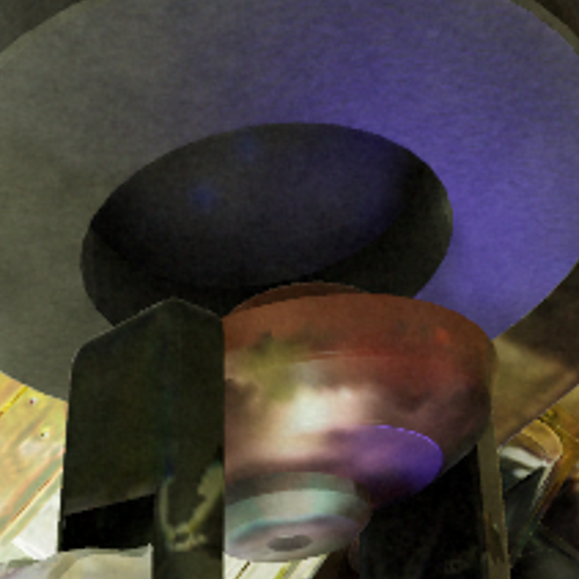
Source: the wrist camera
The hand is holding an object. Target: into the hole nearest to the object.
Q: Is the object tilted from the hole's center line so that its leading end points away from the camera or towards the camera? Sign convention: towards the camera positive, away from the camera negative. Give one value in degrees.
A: 0
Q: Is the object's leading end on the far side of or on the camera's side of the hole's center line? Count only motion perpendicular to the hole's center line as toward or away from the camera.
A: Far side
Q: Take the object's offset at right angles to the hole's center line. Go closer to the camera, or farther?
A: Closer.
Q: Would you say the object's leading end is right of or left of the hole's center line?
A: Right
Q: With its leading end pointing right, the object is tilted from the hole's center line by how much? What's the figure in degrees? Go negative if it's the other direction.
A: 1
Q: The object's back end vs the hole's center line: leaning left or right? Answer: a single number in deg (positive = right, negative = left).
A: -1
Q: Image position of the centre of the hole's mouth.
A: (267, 261)
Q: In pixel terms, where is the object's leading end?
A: (301, 329)
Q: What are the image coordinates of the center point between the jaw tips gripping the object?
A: (307, 365)
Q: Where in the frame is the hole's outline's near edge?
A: (241, 127)
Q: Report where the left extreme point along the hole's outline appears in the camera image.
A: (87, 295)
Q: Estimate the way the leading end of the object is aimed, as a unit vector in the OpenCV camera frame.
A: [-0.09, -0.85, 0.52]
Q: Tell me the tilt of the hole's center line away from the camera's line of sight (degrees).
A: 53
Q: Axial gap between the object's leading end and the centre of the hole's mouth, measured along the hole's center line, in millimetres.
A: 10.4 mm
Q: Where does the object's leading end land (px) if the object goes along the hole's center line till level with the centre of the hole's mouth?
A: (290, 269)
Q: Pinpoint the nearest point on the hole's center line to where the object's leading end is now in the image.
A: (277, 322)
